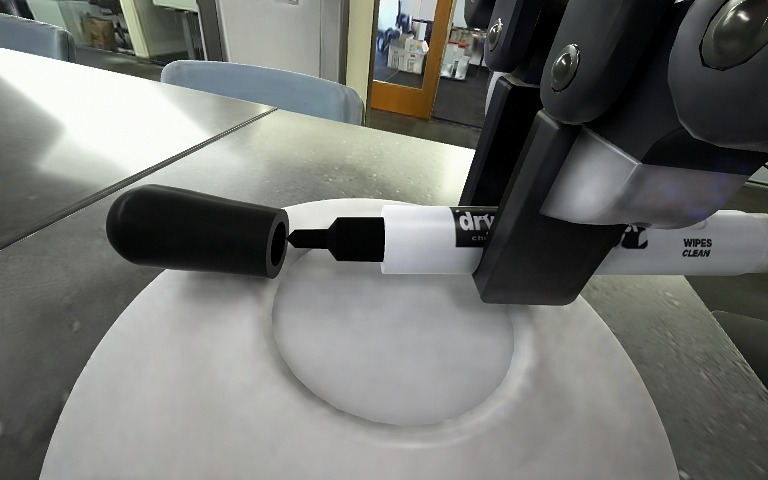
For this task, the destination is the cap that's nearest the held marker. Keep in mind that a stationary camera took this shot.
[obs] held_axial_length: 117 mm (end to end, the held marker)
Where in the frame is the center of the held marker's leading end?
[285, 238]
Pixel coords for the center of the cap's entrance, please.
[278, 243]
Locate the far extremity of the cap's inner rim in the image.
[284, 244]
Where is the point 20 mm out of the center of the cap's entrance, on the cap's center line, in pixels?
[363, 256]
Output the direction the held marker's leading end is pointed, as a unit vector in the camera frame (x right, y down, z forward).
[-1.00, -0.01, -0.10]
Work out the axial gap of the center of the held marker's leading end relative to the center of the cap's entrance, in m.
0.003 m
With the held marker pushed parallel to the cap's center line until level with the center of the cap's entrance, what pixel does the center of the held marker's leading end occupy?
[271, 236]
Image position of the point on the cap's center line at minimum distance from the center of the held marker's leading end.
[291, 245]
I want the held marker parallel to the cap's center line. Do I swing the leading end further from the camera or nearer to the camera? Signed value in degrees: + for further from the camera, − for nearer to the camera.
4
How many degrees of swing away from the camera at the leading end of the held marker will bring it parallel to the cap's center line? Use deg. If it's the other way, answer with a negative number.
4
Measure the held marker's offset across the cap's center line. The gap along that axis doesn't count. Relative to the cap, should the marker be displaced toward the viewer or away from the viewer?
Away from the viewer
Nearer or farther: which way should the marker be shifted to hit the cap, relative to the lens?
Farther
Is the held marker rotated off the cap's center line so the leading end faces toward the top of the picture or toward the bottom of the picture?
Down
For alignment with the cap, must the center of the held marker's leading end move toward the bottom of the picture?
Yes
